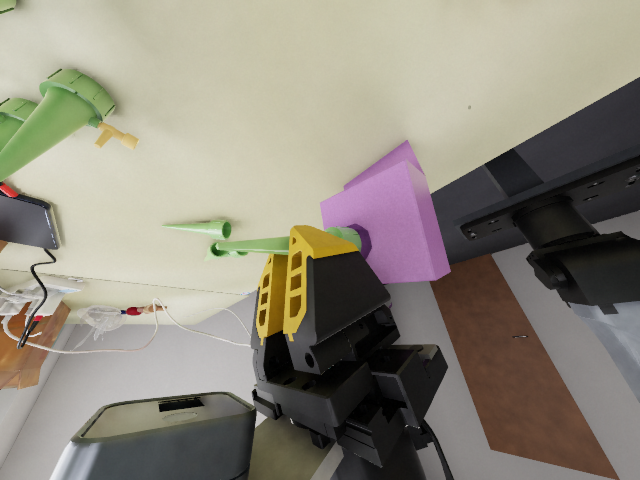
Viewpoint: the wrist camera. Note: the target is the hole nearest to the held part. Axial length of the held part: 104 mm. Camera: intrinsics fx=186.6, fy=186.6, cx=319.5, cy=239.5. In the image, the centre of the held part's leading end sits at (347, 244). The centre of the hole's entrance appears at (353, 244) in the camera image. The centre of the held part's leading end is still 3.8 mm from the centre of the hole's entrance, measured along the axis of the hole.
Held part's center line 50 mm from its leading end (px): (300, 245)
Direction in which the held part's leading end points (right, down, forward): [0.77, 0.01, 0.64]
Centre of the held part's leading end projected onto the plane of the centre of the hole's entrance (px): (350, 244)
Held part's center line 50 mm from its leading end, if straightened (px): (305, 245)
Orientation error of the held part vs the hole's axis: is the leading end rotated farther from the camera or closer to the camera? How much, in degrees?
Closer, 6 degrees
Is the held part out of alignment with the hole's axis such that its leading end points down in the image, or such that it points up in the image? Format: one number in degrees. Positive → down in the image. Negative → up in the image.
0
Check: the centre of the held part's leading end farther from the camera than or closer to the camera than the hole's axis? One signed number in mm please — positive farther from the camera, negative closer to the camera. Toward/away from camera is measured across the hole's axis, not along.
+2.8
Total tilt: 6 degrees
